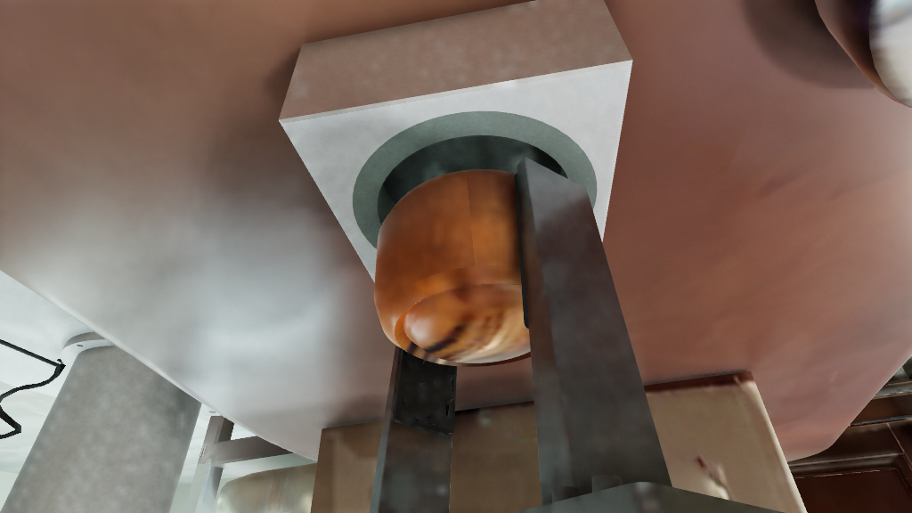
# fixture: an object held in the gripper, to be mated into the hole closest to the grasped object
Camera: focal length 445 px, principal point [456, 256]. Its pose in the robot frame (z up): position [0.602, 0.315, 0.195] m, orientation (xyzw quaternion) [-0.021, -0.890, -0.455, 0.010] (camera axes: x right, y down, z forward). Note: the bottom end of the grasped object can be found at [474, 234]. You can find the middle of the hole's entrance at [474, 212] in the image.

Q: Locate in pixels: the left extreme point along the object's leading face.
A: [386, 242]
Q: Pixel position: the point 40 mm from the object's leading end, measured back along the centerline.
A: [483, 335]
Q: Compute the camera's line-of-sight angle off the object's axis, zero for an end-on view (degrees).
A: 51 deg
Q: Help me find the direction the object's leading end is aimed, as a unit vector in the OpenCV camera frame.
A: [-0.05, -0.80, 0.59]
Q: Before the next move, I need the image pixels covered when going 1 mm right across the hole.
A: 2.8
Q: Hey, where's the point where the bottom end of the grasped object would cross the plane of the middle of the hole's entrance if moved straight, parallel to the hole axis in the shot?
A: [473, 222]
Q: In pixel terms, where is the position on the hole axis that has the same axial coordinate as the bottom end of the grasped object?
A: [475, 224]
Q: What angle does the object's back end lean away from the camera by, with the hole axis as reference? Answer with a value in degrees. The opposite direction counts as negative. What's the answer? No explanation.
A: 0
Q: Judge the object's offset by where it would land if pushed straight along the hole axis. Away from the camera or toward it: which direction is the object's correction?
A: Toward the camera.
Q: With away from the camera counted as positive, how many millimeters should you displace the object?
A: -5.3 mm
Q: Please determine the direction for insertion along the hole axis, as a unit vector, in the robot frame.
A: [0.00, 0.00, -1.00]
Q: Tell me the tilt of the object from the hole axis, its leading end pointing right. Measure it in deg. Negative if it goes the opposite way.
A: -1
